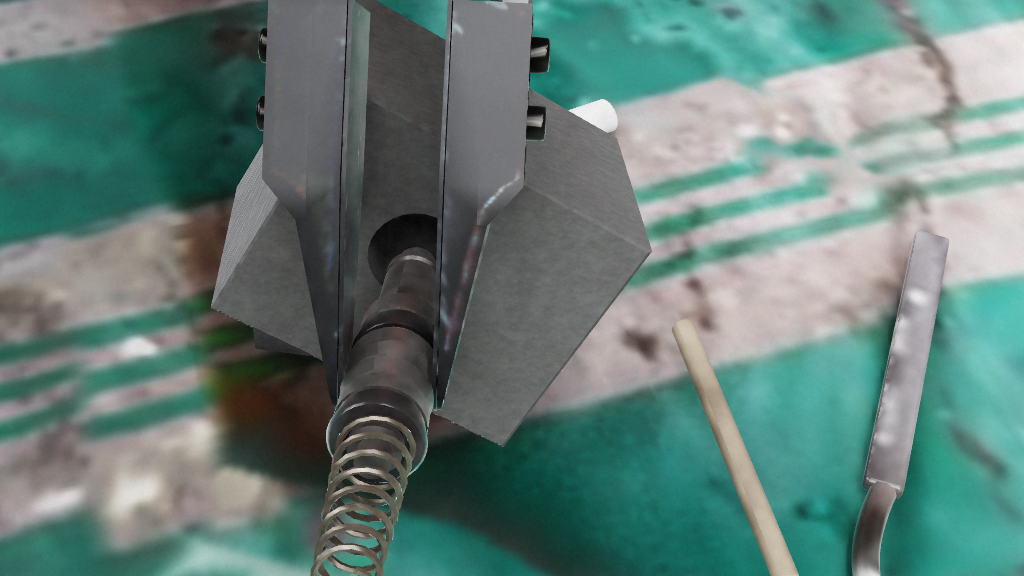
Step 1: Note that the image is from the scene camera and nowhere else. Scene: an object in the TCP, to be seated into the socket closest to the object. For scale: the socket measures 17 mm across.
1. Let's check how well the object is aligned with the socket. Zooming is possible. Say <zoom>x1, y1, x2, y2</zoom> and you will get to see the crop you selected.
<zoom>250, 90, 590, 430</zoom>
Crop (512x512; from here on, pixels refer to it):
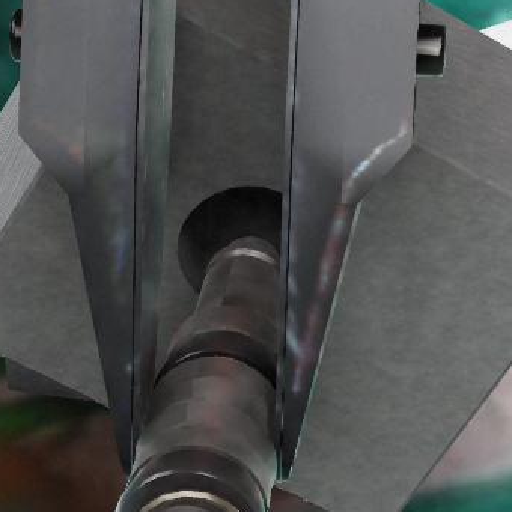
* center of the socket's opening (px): (249,250)
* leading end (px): (251,263)
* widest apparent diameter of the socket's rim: 144 px
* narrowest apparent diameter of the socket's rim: 125 px
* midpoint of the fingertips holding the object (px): (208,487)
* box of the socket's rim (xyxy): [177, 186, 320, 311]
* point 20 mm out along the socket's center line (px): (251,337)
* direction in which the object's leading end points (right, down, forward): [0.04, -0.46, 0.89]
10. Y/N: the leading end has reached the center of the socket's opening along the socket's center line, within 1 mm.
no
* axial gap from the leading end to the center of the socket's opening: 0.6 cm
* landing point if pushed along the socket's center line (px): (250,237)
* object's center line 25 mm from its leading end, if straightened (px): (253,379)
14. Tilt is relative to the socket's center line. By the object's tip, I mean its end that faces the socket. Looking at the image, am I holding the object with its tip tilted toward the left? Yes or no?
No
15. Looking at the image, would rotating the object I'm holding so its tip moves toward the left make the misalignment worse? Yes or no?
No
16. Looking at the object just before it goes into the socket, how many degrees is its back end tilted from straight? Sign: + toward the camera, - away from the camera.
+3°
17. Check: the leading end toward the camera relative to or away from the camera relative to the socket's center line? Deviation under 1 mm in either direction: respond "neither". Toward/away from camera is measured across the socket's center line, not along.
toward
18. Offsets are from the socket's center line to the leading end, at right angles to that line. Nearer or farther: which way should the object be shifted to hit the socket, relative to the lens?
Farther
